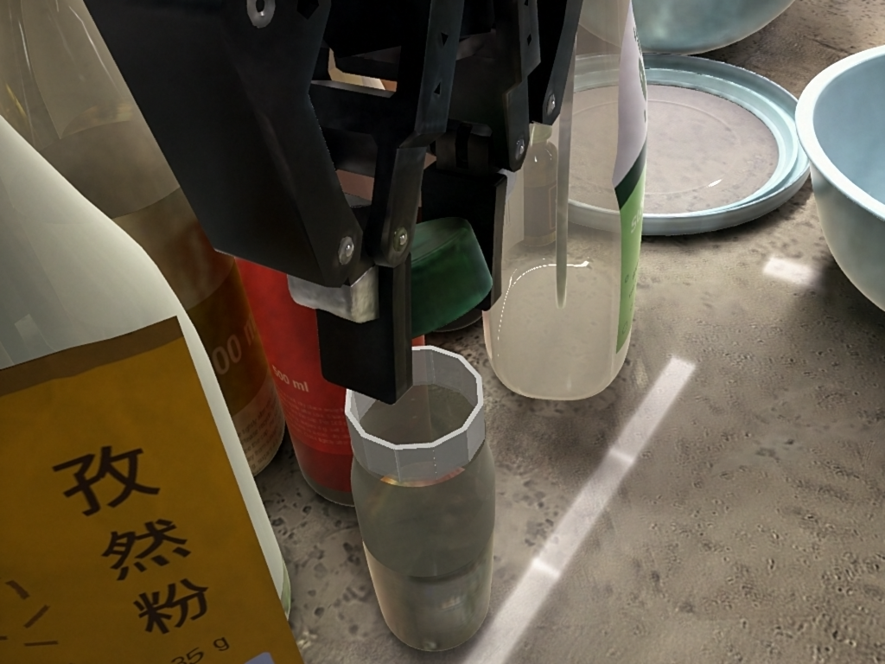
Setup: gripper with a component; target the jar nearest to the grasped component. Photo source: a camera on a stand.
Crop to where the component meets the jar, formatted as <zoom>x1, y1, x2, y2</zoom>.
<zoom>260, 180, 590, 510</zoom>
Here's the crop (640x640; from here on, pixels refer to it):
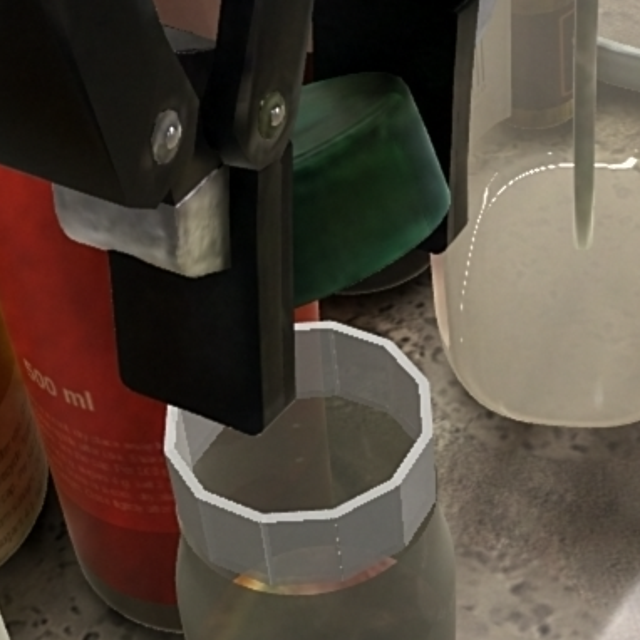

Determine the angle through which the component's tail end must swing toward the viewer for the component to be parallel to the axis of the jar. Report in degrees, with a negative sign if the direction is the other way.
22.9

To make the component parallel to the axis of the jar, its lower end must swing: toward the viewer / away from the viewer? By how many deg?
Away, 22.9°
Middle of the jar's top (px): (298, 415)
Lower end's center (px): (304, 256)
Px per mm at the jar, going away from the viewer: 5.5

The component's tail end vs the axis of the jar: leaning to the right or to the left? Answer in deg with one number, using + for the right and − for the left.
-14.9

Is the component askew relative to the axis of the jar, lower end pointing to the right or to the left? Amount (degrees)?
Right, 14.9°
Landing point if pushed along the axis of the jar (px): (316, 356)
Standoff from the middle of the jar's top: 18.9 mm

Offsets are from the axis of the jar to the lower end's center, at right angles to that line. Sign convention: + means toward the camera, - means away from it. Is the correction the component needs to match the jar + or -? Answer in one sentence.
The correction is +.

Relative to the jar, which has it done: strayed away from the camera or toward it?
away
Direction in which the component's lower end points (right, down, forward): [0.36, 0.87, 0.35]
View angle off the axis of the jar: 42.7°
